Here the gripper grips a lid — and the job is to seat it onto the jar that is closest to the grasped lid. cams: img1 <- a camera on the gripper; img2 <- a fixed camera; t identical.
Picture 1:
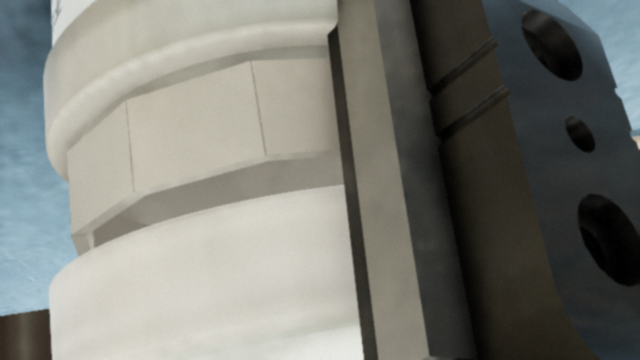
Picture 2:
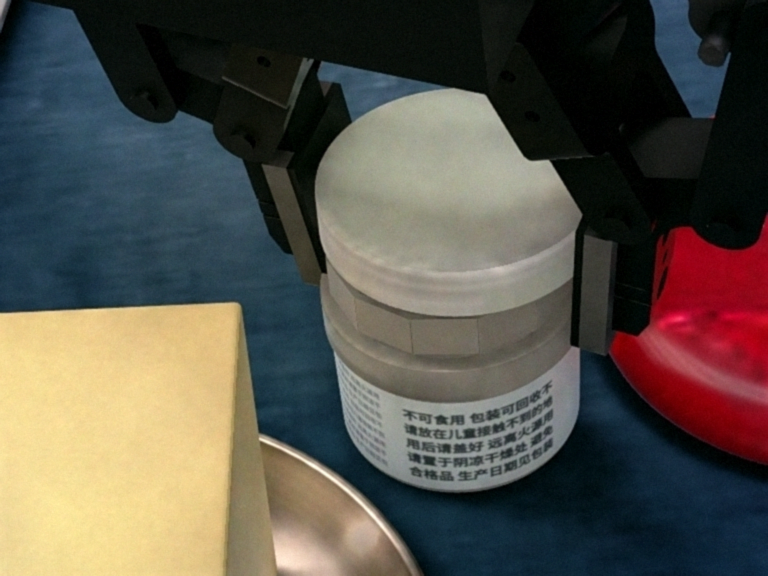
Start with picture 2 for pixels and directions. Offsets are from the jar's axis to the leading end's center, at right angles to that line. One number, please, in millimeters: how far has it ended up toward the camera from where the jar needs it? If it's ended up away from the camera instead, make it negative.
-0.6 mm
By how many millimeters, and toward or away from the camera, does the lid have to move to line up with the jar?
0.6 mm toward the camera.
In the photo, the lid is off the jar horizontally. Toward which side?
The right side
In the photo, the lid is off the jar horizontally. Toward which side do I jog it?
The left side
